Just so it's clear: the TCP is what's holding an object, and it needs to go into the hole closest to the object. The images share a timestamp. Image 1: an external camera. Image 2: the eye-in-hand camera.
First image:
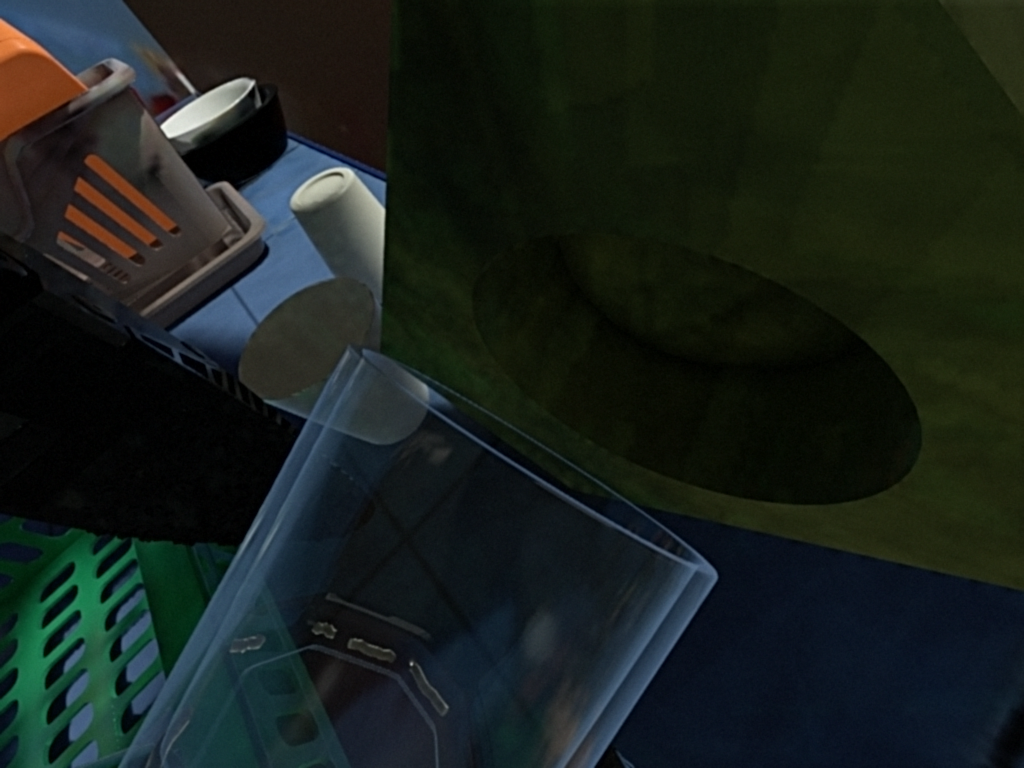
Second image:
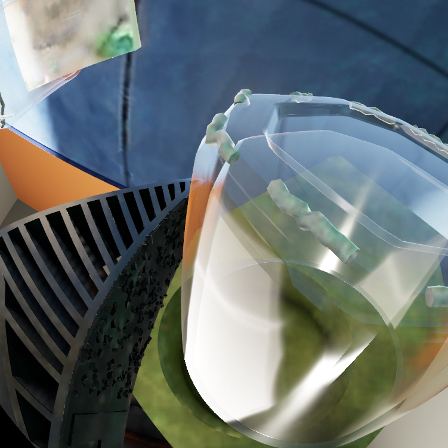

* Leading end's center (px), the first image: x=525, y=444
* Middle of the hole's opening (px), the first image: x=634, y=398
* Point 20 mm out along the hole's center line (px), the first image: x=588, y=489
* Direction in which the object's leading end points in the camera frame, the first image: [0.52, -0.85, 0.06]
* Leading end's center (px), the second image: x=300, y=340
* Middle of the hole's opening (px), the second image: x=255, y=344
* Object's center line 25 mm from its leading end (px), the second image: x=324, y=300
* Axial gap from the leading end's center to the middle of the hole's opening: 18 mm
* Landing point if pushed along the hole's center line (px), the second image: x=294, y=350
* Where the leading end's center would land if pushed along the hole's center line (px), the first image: x=568, y=373
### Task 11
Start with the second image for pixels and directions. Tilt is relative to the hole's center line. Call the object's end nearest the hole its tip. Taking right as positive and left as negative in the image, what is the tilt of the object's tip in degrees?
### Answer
-6°
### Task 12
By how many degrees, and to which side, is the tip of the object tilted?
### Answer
6° to the left
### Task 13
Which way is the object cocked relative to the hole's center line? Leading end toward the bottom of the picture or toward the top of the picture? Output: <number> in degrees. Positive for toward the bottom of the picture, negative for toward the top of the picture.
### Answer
14
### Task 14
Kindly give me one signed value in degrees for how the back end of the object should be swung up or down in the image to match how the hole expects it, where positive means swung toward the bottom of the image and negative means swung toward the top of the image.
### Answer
+14°
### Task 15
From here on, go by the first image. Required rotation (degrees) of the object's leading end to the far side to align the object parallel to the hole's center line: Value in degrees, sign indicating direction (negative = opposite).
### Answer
16
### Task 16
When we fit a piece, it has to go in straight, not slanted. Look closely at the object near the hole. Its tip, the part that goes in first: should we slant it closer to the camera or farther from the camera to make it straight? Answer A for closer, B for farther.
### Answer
B
